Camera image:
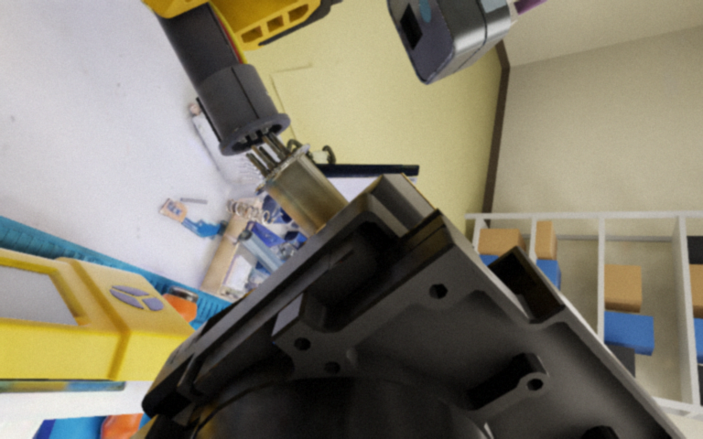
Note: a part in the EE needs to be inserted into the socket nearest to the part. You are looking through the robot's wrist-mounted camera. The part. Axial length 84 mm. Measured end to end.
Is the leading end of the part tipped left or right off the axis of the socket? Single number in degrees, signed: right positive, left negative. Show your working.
Leading end at (258, 143)
30 mm back along its center line: (312, 201)
If it were straight, that would be at (295, 213)
The difference has a component of 20.7 px right
At about 2.57 px/mm, that's 20.7 / 2.57 = 8.1 mm
Its tail end leans asin(8.1 / 30) = 16° that way, so its leading end points left
Answer: -16
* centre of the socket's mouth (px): (256, 138)
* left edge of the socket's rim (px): (231, 150)
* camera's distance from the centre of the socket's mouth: 15.6 cm
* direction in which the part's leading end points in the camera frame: [-0.67, -0.73, -0.12]
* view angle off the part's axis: 80°
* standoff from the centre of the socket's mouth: 2.7 mm
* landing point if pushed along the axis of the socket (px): (255, 137)
